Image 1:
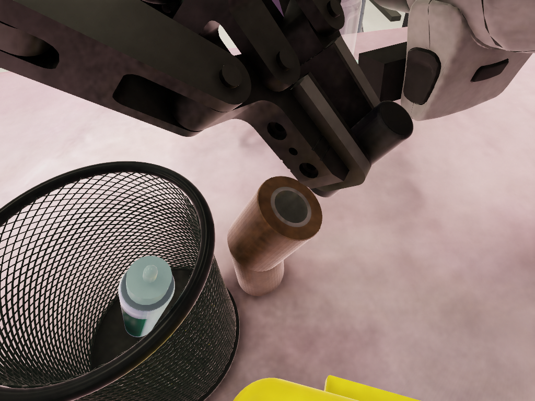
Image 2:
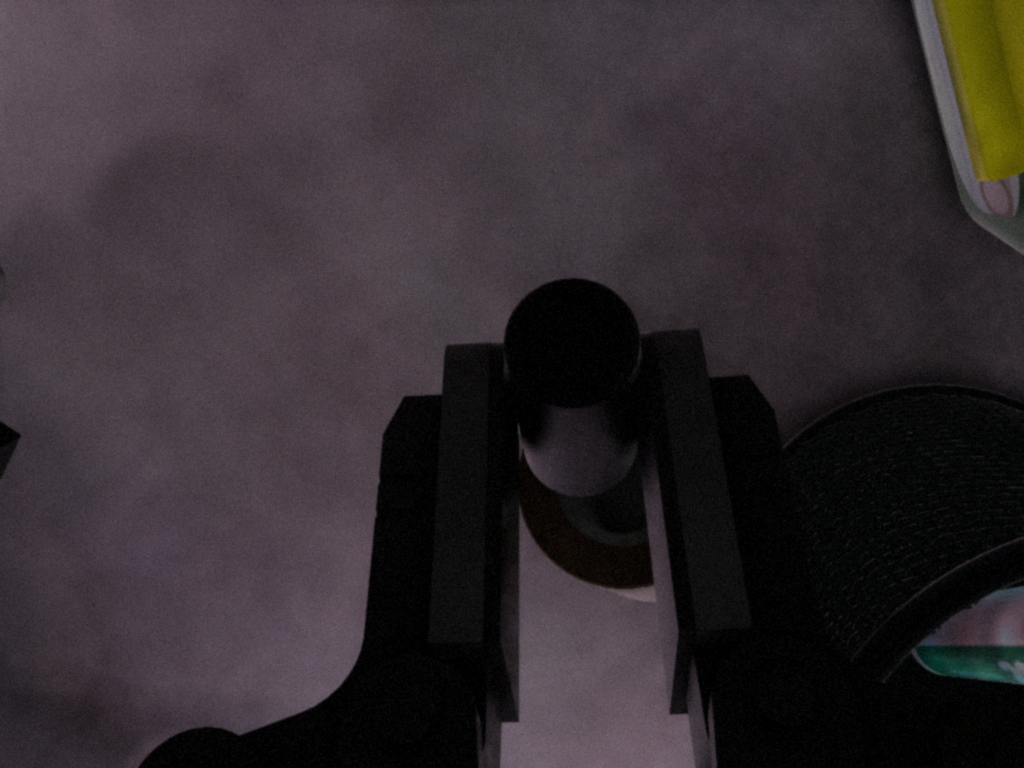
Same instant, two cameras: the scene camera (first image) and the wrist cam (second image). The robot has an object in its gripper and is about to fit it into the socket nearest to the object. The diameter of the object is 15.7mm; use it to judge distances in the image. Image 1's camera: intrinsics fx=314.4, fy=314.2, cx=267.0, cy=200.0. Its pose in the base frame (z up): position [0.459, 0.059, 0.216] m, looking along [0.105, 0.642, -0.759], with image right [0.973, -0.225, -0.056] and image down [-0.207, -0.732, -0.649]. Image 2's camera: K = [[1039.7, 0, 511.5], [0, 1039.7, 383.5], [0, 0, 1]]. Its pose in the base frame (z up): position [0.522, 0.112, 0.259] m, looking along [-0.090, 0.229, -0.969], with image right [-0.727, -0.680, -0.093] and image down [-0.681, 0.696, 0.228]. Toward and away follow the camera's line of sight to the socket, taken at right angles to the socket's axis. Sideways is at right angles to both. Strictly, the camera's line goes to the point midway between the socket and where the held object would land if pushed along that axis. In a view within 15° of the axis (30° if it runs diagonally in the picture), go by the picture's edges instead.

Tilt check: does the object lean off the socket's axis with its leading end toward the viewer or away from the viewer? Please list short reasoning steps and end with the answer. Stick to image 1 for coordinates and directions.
If it were straight, the object would be seen about 50° from end-on
It's seen about 41° from end-on
Its tail end leans 50 - 41 = 9° toward the viewer, so its leading end points away from the viewer
Final answer: away

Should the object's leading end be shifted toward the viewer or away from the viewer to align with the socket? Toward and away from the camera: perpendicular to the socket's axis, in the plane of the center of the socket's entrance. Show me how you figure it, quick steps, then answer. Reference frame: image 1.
Image 1: leading end at [322, 180], socket at [291, 206]
Image 2: leading end at [580, 441], socket at [621, 477]
Let g be the gap along the axis, d the offset away from image 1's camera, and s the offset to the right in image 1
s ≈ 1.4 mm
In image 1 it looks 16.6 mm out along the axis: 0.68 g + 0.74 d - 0.01 s = 16.6
In image 2 it looks -0.8 mm across the axis (right is positive): -0.66 d + 0.75 s = -0.8
Solving: g = 21.4 mm, d = 2.8 mm
Final answer: toward
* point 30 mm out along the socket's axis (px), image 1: [328, 169]
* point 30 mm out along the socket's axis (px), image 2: [588, 440]
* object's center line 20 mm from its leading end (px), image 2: [576, 402]
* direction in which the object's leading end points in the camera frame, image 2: [0.08, 0.28, 0.96]
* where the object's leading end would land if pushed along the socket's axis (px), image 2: [605, 467]
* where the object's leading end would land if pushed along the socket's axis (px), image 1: [296, 205]

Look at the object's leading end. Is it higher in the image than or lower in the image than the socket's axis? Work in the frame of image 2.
higher

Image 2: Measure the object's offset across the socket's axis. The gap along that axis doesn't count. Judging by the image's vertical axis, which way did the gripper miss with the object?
Up
